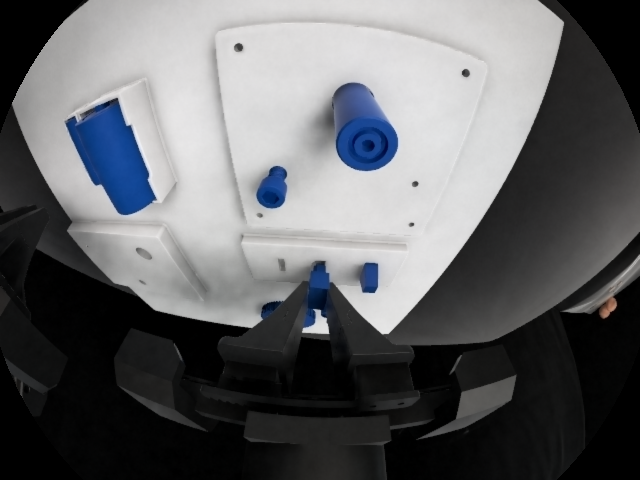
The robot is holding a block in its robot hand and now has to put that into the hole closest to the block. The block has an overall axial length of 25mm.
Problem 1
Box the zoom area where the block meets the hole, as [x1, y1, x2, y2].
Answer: [270, 220, 370, 320]
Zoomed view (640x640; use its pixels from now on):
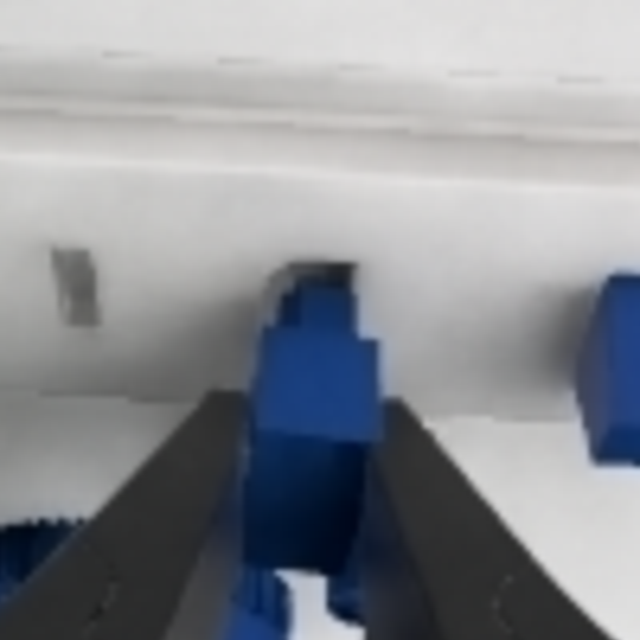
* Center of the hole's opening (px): (307, 308)
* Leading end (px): (307, 341)
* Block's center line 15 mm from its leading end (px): (304, 435)
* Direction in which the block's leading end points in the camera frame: [0.02, -0.56, 0.83]
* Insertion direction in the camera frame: [0.03, -0.76, 0.65]
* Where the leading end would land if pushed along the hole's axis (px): (309, 308)

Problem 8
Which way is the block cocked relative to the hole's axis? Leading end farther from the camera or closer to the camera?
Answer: Farther
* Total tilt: 15.7°
